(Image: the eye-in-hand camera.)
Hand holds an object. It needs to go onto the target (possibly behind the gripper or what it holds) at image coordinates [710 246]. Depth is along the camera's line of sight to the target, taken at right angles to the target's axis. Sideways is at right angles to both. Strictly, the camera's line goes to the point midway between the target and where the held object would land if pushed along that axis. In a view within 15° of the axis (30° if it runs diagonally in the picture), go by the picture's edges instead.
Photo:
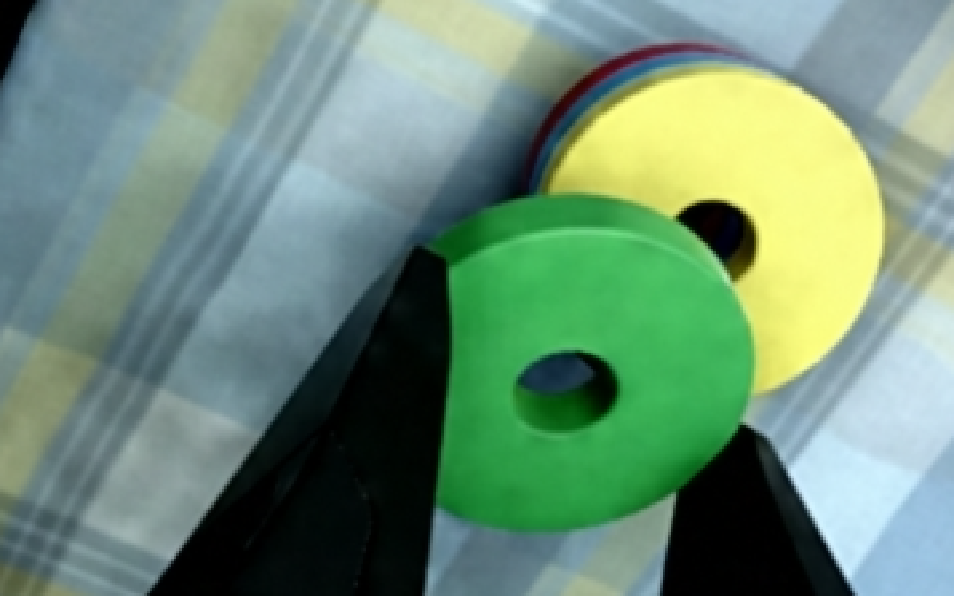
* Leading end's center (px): (554, 352)
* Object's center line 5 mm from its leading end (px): (561, 379)
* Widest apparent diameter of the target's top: 358 px
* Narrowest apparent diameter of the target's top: 326 px
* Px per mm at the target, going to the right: 8.1
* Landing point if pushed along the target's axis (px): (546, 316)
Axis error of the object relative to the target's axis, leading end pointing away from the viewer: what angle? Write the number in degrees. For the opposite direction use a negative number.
-15
